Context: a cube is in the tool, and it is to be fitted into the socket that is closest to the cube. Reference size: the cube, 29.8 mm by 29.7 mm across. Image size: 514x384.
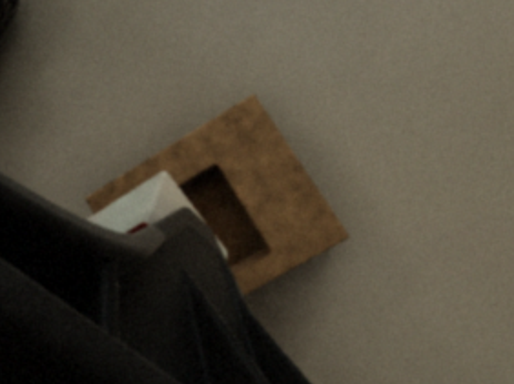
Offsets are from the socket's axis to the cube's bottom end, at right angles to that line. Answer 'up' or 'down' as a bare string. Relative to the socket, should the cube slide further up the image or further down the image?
down

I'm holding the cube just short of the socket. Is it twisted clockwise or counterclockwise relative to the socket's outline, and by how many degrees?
Counterclockwise, 2 degrees.

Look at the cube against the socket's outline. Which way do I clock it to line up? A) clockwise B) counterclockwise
A

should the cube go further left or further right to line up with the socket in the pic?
further right

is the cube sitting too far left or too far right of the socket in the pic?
too far left

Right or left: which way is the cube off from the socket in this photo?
It's off to the left.
